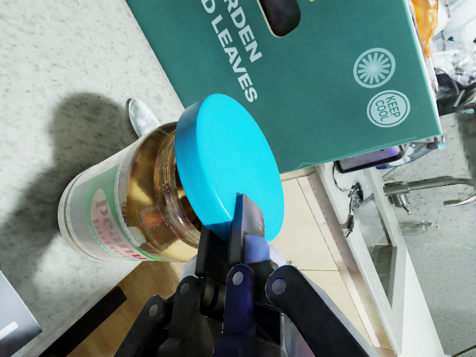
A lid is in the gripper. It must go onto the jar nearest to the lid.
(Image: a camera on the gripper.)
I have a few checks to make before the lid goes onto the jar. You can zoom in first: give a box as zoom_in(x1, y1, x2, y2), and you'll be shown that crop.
zoom_in(150, 60, 410, 320)
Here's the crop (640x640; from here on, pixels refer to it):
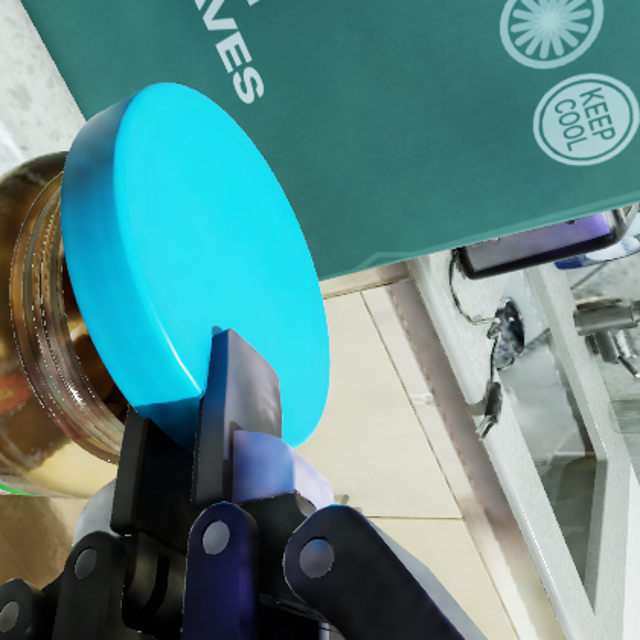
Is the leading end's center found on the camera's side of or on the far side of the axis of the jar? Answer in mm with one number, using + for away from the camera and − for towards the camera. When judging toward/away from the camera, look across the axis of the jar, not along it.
-7
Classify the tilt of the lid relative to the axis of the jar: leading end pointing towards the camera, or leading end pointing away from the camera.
Towards
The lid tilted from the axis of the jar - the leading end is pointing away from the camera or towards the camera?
Towards
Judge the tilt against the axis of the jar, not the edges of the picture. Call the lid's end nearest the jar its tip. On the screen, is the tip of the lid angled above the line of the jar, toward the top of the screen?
No
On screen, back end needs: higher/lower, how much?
Lower, 5.1°
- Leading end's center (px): [193, 278]
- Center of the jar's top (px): [182, 295]
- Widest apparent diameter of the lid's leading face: 376 px
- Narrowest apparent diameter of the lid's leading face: 190 px
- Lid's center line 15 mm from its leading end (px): [242, 259]
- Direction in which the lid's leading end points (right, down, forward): [-0.82, 0.32, 0.47]
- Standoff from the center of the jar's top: 11 mm
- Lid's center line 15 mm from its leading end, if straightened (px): [237, 266]
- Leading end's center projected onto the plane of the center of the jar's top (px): [163, 287]
